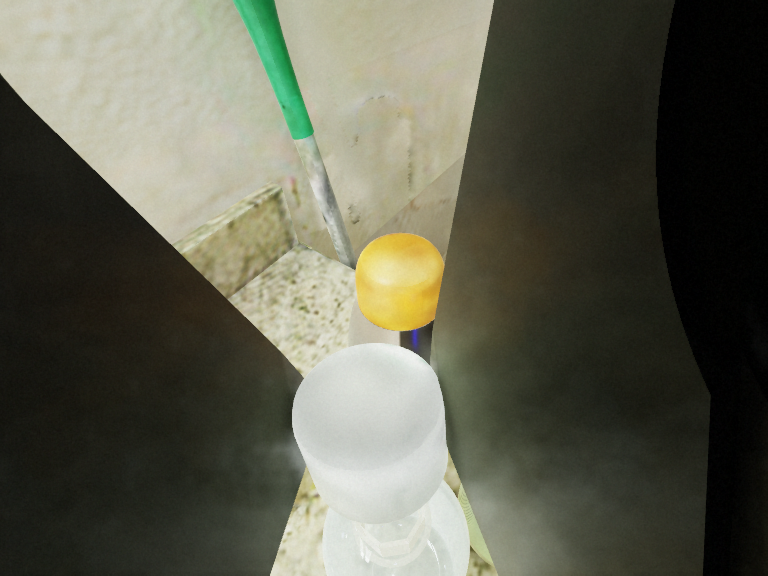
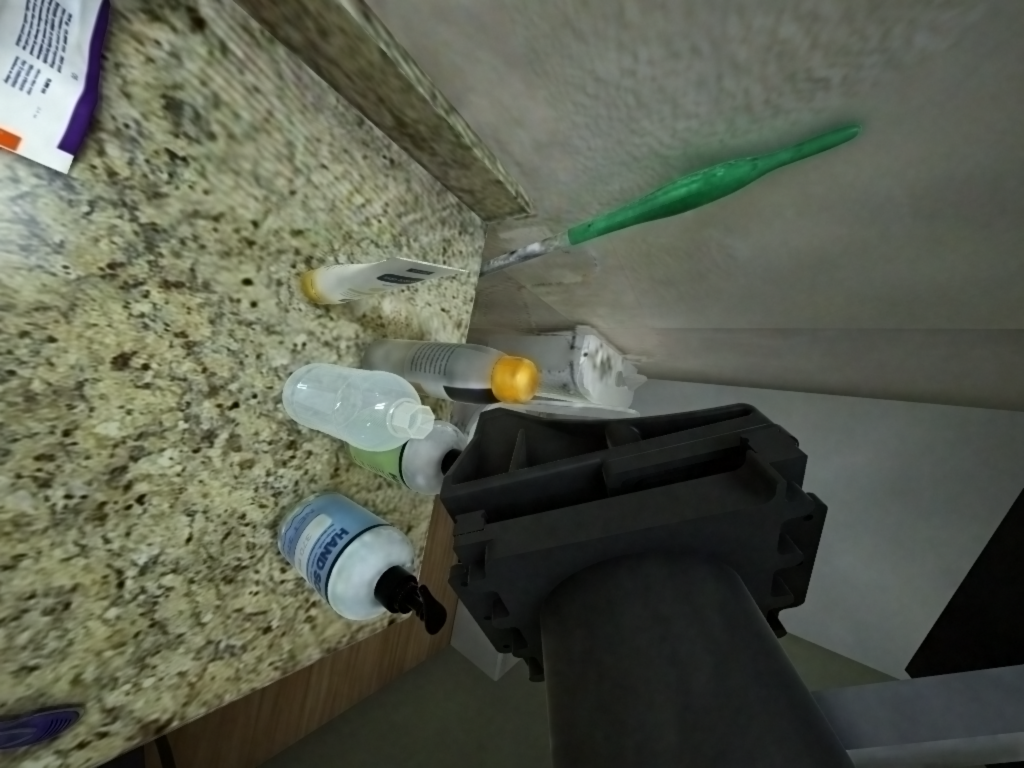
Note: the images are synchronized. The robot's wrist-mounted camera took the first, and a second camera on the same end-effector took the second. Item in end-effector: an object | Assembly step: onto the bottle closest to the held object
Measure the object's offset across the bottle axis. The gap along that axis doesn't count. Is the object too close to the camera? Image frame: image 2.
Yes.

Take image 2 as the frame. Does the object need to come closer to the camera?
No.

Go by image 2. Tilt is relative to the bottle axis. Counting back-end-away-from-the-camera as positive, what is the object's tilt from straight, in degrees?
5.0 degrees

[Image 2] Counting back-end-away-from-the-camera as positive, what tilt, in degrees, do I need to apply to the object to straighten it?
-5.0 degrees

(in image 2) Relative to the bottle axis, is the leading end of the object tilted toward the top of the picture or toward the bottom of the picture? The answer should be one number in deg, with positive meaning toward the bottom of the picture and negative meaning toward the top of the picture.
+9.5
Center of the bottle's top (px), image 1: (388, 506)
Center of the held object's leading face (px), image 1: (379, 451)
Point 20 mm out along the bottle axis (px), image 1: (384, 488)
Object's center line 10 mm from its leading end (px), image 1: (372, 423)
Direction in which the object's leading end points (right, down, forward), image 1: [0.12, 0.78, 0.61]
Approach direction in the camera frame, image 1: [0.07, 0.66, 0.75]
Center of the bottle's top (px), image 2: (421, 422)
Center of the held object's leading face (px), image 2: (482, 443)
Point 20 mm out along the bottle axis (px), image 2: (441, 427)
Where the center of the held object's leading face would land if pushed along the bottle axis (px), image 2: (418, 425)
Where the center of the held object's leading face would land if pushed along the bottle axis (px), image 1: (392, 515)
